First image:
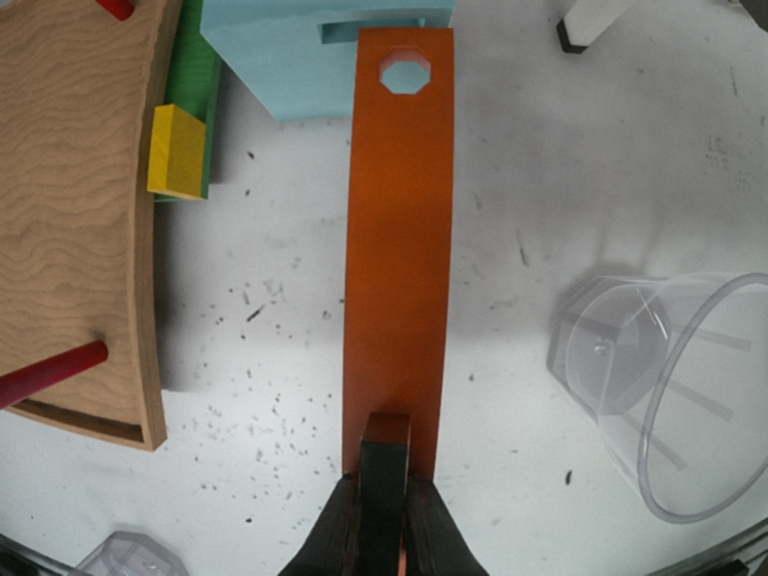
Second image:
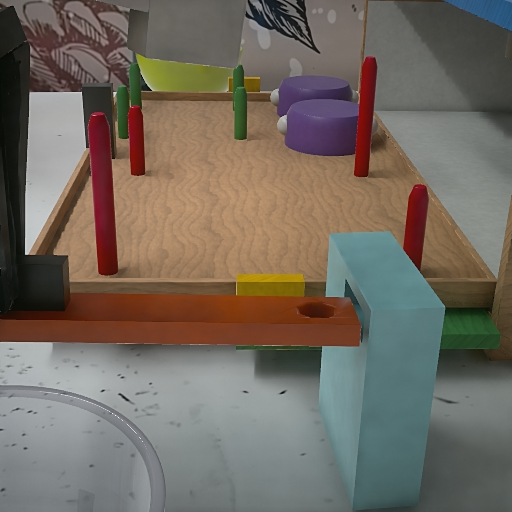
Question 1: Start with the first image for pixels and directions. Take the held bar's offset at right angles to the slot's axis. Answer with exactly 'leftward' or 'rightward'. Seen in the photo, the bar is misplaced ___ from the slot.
rightward
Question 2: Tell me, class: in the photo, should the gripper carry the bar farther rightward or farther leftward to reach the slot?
It should carry it farther leftward.
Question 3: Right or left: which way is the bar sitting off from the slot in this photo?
right
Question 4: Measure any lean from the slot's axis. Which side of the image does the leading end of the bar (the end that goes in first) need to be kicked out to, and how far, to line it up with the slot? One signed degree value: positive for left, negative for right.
5°
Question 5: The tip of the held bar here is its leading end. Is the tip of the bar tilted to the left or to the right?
The tip is tilted to the right.
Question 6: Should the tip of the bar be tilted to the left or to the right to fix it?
The tip should be tilted to the left.
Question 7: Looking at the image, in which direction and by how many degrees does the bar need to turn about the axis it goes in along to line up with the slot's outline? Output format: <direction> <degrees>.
clockwise 6
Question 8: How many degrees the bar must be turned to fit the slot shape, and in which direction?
6° clockwise
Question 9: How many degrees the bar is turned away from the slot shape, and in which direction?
6° counterclockwise
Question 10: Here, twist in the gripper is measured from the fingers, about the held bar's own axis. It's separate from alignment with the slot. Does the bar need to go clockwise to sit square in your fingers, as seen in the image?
Yes
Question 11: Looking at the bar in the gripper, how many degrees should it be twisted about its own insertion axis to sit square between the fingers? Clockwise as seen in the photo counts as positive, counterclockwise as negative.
6°
